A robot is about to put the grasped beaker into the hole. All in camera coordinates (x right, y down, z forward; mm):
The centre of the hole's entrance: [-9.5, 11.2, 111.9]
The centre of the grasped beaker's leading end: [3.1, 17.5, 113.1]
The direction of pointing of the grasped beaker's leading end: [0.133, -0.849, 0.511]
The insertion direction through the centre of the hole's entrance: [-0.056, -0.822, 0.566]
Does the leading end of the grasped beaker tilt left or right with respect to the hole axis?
Right

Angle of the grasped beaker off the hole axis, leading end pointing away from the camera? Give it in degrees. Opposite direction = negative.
-3.6

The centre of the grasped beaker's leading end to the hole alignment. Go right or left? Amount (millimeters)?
12.3 mm left

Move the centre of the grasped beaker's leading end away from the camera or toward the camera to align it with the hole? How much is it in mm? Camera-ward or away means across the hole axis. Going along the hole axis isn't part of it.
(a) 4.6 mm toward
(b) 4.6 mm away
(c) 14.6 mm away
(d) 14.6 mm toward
a
